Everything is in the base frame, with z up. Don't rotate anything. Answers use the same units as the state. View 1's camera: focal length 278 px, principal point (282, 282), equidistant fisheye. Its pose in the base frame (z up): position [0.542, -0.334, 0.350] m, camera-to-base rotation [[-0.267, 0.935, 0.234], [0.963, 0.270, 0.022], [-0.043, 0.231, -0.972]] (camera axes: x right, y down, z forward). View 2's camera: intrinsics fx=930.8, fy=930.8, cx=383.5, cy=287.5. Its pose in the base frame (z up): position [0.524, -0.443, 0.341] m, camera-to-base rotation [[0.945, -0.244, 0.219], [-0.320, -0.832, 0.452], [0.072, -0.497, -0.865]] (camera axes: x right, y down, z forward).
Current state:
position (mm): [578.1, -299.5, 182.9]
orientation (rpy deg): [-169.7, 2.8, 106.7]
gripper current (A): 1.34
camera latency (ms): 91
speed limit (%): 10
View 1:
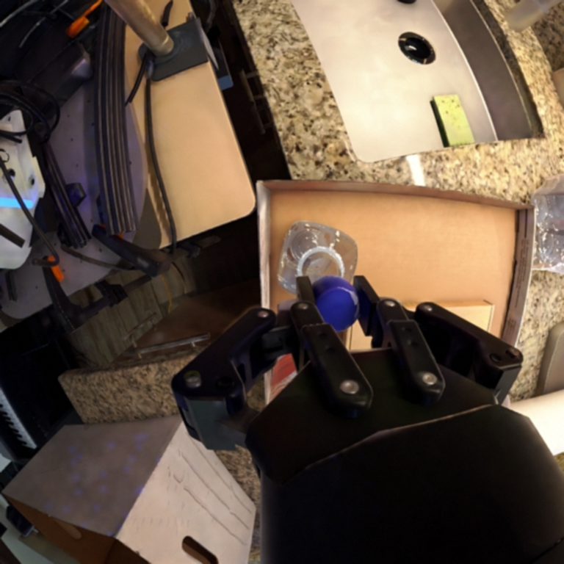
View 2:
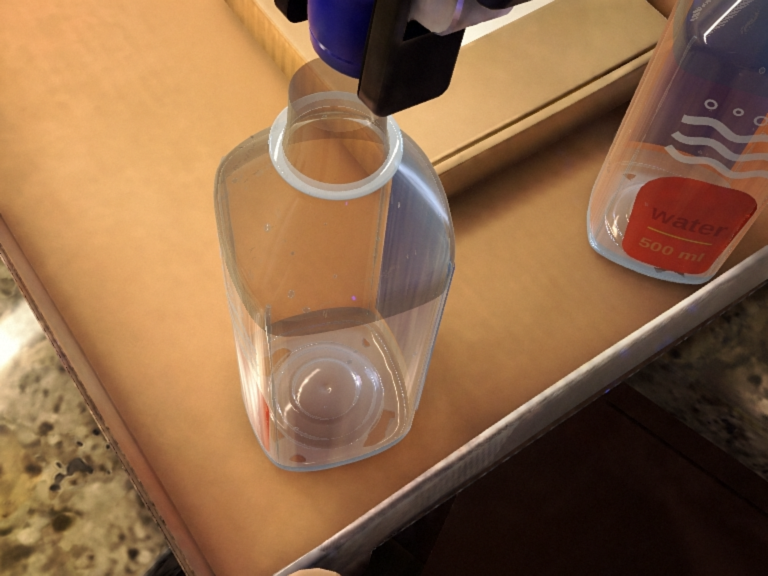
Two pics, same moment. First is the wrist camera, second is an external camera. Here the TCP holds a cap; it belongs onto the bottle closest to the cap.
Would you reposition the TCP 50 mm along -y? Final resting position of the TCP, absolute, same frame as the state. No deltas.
[578.1, -349.5, 182.9]
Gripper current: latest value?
1.34 A
